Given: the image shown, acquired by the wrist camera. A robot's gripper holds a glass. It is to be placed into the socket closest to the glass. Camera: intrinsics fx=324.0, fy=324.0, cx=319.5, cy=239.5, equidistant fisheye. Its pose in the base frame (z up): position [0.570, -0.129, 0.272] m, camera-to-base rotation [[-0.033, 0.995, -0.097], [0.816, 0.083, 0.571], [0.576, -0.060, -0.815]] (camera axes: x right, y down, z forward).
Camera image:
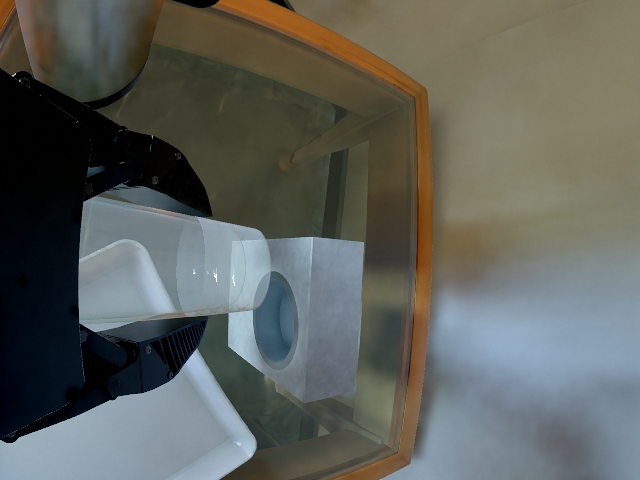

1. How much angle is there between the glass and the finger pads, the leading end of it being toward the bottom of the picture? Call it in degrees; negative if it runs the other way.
1

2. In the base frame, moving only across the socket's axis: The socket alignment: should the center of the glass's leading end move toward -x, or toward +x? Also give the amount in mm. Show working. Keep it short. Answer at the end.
Move toward the bottom of the picture ≈ 32.0 mm, along [1.00, 0.00, 0.09]
Move away from the viewer ≈ 7.6 mm, along [0.09, 0.00, -1.00]
x: 32.0 × 1.0 + 7.6 × 0.09 = 32.7 mm
So: +x, 32.7 mm

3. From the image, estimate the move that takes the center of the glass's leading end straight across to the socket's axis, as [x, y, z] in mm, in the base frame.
[32.6, 0.1, -4.6]

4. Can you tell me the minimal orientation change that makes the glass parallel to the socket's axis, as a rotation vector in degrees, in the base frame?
[4, 0, 0]

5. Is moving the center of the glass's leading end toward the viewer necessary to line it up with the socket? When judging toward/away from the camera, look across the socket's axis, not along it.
No

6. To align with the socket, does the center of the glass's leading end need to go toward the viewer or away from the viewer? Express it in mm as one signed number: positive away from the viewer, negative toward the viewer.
7.6

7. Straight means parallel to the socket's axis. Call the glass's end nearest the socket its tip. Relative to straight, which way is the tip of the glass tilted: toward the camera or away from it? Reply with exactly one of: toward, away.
away

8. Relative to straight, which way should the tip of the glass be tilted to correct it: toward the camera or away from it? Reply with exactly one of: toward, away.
toward
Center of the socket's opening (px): (272, 320)
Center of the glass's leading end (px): (251, 269)
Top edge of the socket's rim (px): (271, 278)
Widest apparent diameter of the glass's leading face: 81 px
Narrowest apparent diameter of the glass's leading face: 38 px
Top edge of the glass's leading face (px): (251, 229)
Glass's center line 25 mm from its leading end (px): (212, 267)
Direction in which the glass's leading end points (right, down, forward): [0.77, 0.08, 0.63]
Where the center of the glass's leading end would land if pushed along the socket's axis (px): (277, 270)
